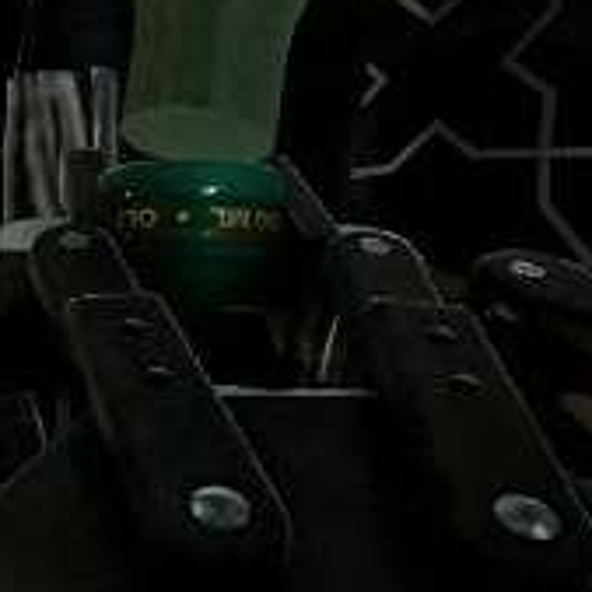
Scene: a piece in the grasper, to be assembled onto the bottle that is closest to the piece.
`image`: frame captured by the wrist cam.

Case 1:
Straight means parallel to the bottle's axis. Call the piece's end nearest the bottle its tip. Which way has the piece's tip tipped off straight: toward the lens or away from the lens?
Toward the lens, by 10°.
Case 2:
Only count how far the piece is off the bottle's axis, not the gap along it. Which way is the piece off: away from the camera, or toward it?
away
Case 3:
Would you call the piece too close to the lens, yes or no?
No
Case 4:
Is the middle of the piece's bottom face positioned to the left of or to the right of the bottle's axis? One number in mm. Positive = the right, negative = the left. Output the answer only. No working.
-0.3
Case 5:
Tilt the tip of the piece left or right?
Right
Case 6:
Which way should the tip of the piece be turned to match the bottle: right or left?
Right
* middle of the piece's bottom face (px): [187, 174]
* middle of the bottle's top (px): [195, 138]
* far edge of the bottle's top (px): [190, 164]
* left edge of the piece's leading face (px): [96, 175]
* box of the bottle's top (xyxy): [118, 106, 274, 166]
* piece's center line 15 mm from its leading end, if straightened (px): [174, 257]
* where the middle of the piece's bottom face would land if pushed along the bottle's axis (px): [191, 152]
